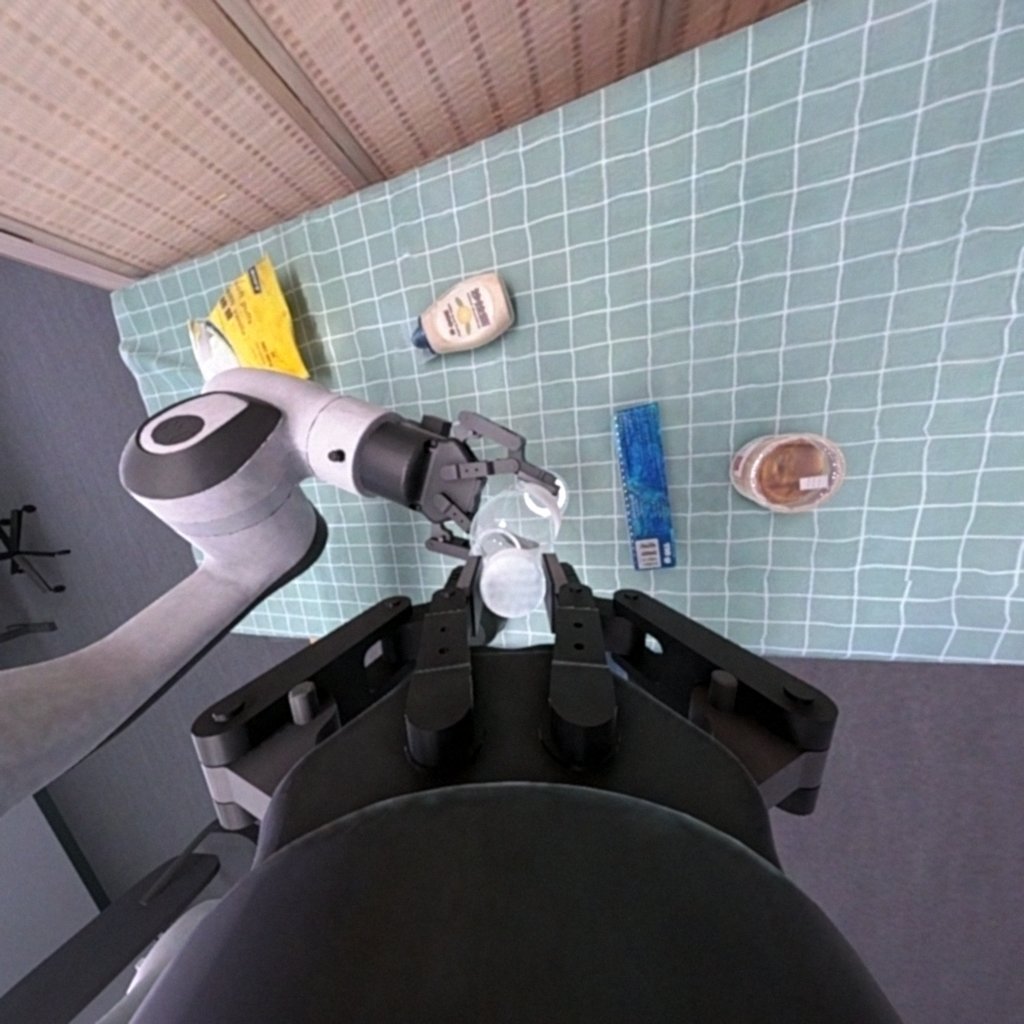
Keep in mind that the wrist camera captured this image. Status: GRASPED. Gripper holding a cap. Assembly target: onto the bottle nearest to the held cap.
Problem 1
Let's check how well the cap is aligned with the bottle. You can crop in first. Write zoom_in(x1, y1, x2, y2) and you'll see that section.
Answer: zoom_in(440, 460, 620, 640)
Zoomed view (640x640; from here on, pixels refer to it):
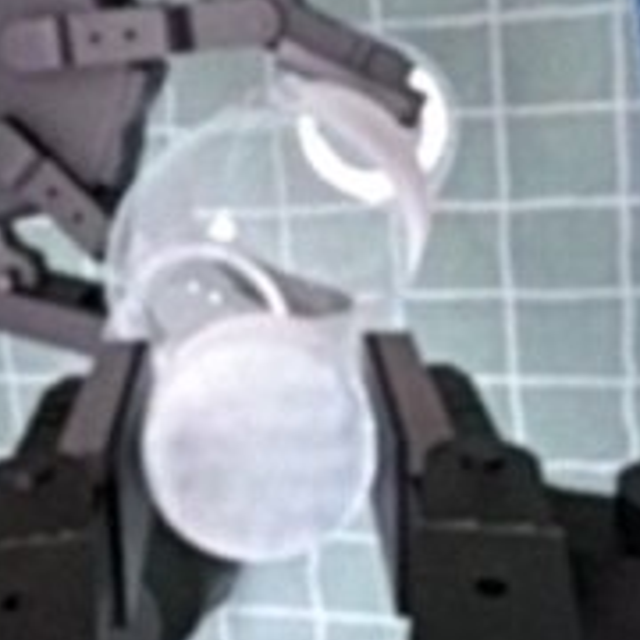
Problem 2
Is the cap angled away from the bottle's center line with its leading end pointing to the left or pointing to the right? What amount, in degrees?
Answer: left, 15°
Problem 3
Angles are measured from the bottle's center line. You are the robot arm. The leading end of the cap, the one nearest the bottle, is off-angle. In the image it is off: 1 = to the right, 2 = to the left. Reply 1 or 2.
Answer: 2
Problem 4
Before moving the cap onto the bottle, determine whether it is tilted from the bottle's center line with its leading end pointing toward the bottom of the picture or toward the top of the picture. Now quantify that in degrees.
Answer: down, 5°
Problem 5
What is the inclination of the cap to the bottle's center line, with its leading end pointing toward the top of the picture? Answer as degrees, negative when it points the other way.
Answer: -5
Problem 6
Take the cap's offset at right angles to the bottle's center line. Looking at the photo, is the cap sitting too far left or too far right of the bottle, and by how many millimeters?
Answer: Too far right, 18.2 mm
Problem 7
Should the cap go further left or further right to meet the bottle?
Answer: left
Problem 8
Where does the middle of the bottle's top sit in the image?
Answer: (178, 360)
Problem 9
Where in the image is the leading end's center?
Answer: (258, 416)
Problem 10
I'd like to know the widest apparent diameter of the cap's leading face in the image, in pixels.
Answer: 218 px
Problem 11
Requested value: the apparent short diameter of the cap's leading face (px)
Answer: 207 px
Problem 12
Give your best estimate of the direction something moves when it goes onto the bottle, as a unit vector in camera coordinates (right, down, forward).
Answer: [0.25, -0.23, 0.94]
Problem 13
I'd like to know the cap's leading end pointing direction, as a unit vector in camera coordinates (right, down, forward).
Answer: [-0.01, -0.15, 0.99]
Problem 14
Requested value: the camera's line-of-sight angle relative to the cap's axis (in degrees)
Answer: 20°
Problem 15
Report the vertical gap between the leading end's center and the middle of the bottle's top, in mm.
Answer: 19.4 mm
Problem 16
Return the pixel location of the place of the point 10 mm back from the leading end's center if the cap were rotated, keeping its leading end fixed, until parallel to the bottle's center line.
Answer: (239, 448)
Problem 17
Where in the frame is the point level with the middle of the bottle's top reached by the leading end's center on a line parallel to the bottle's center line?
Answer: (288, 364)
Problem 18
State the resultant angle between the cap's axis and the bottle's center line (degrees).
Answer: 16°
